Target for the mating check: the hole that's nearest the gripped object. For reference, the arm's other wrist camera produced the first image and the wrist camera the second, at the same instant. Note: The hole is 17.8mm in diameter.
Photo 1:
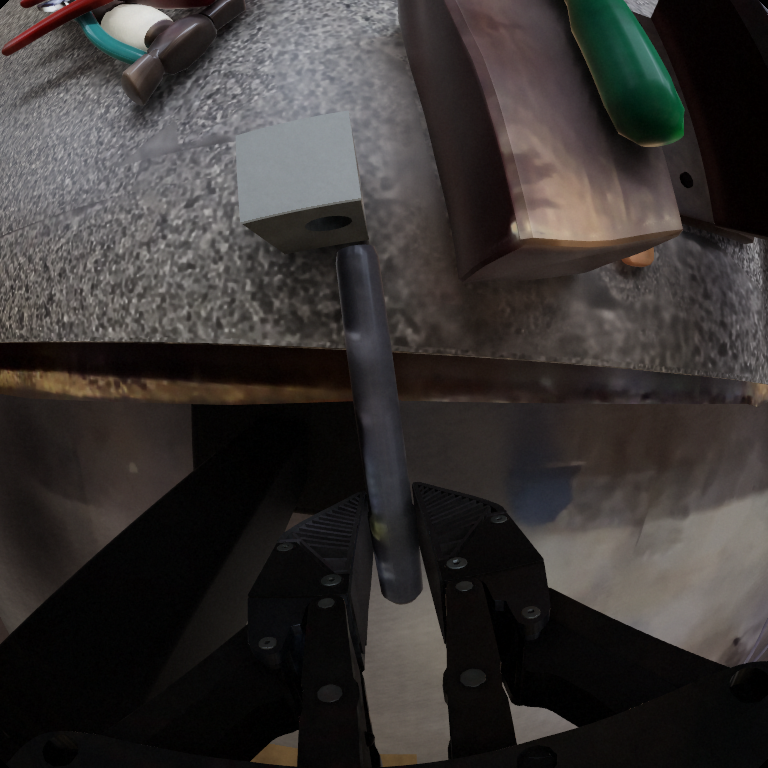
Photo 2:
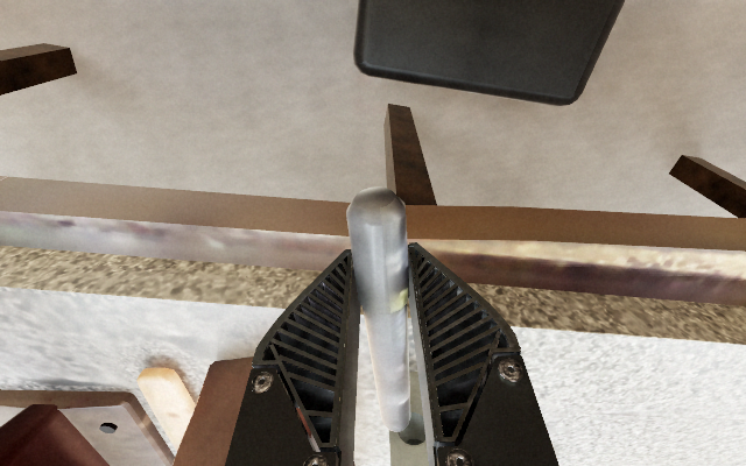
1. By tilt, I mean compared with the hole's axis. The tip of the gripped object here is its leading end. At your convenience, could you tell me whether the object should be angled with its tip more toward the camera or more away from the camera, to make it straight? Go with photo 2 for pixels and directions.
Toward
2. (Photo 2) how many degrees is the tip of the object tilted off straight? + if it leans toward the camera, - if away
-4°
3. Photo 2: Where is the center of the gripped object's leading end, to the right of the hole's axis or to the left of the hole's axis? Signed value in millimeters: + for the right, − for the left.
-9
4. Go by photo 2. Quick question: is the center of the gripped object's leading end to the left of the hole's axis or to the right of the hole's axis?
left
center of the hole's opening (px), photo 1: (328, 223)
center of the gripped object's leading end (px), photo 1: (355, 250)
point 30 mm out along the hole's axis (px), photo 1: (338, 301)
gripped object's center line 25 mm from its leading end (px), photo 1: (364, 316)
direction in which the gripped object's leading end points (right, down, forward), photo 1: [-0.13, -0.99, -0.08]
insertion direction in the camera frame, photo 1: [-0.14, -0.98, -0.15]
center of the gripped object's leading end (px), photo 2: (396, 418)
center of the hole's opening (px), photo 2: (413, 428)
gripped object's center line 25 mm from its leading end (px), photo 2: (393, 395)
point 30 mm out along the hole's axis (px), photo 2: (411, 398)
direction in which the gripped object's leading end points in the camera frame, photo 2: [0.09, 0.78, 0.62]
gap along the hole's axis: 12 mm
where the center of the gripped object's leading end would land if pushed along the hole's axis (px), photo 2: (397, 429)
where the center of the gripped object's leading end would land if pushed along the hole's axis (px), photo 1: (351, 220)
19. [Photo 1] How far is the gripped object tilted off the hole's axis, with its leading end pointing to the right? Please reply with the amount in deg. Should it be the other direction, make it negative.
1
